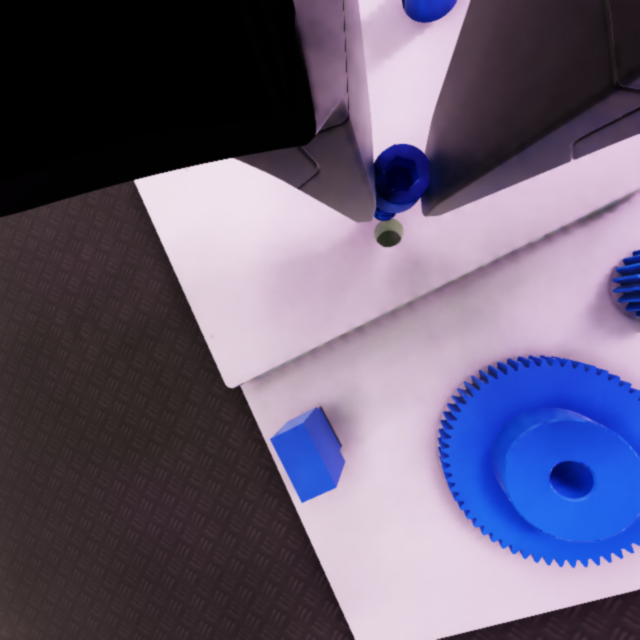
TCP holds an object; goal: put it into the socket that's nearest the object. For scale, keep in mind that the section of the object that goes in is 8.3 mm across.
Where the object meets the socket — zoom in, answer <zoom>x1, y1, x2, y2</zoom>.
<zoom>350, 120, 490, 260</zoom>
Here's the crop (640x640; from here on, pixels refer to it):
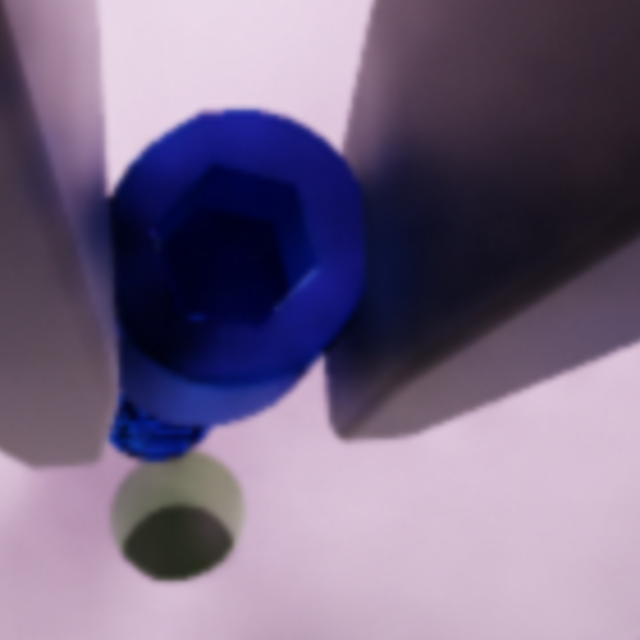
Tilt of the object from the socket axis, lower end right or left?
Left
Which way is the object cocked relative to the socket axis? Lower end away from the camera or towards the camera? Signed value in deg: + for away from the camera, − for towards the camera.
5
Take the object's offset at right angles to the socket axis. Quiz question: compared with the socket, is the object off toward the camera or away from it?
Away from it
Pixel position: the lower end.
(156, 400)
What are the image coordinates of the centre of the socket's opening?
(177, 515)
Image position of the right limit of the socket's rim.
(244, 508)
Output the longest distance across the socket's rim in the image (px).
135 px
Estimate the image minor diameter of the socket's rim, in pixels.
126 px
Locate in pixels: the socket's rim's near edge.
(180, 580)
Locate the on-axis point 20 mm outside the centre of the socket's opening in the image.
(175, 422)
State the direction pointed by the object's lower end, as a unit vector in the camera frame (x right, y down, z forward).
[0.06, -0.09, 0.99]
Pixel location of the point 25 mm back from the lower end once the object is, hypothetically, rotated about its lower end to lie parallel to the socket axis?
(146, 229)
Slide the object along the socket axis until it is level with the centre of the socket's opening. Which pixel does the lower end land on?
(157, 420)
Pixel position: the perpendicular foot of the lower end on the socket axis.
(177, 499)
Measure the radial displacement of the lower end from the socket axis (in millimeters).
6.8 mm
